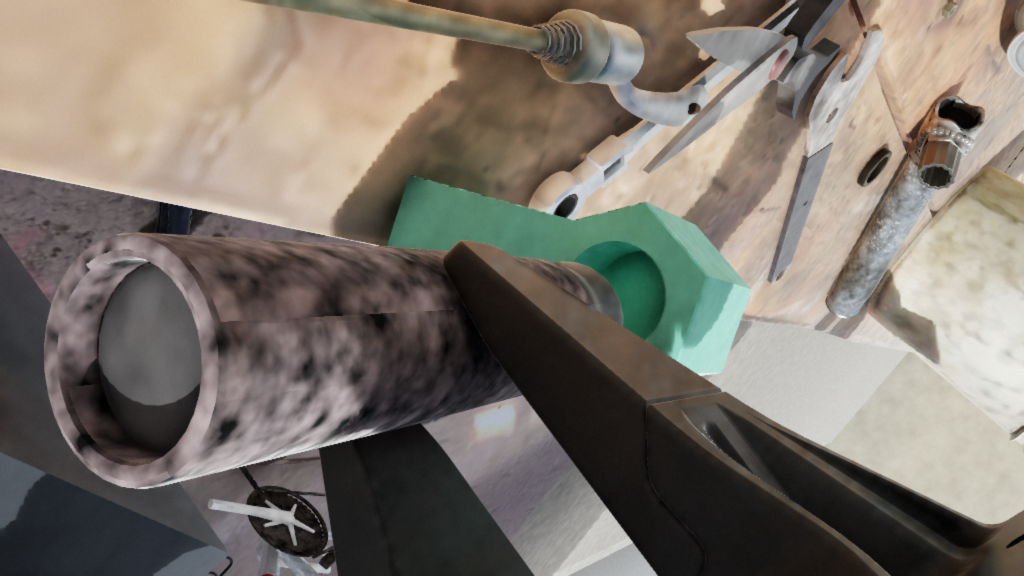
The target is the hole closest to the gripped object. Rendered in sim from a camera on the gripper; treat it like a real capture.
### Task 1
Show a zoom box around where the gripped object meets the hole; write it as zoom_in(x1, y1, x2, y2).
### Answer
zoom_in(180, 6, 750, 576)
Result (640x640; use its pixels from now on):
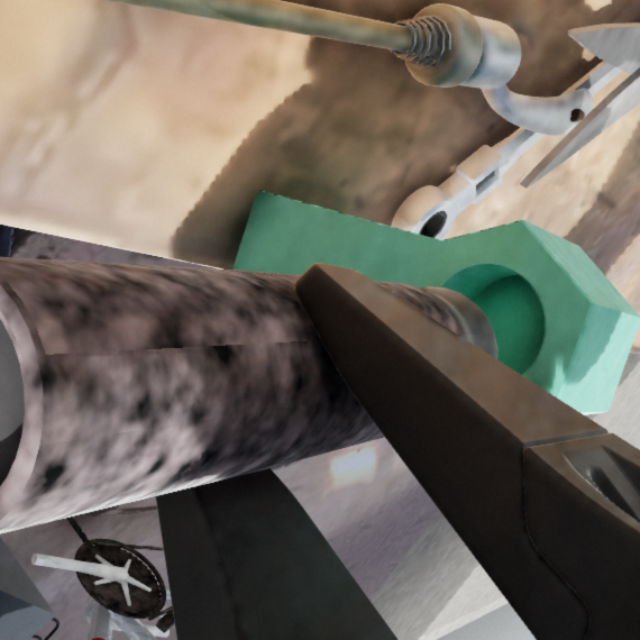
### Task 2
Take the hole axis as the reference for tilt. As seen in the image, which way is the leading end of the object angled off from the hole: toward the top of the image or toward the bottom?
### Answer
top
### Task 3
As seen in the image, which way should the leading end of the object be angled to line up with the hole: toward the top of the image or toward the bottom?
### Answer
bottom
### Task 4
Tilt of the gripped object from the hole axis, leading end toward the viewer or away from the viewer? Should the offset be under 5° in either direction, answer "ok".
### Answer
ok
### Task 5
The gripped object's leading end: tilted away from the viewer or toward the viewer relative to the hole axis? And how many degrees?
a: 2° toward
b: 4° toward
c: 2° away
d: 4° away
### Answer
c
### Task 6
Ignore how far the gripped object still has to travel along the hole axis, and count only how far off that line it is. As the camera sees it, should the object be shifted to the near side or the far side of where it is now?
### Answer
the far side
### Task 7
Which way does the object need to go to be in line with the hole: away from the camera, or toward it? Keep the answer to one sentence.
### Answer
It needs to go away from the camera.
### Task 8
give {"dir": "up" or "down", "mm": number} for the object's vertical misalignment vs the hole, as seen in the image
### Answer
{"dir": "down", "mm": 6}
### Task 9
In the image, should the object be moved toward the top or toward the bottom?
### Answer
Top
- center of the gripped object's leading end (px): [437, 353]
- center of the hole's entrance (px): [484, 325]
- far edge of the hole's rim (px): [428, 318]
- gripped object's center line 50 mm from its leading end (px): [275, 365]
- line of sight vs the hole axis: 23°
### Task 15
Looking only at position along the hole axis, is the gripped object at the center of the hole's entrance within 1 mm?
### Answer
no
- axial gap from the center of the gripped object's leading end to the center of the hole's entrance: 21 mm
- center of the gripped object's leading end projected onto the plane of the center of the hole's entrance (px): [484, 357]
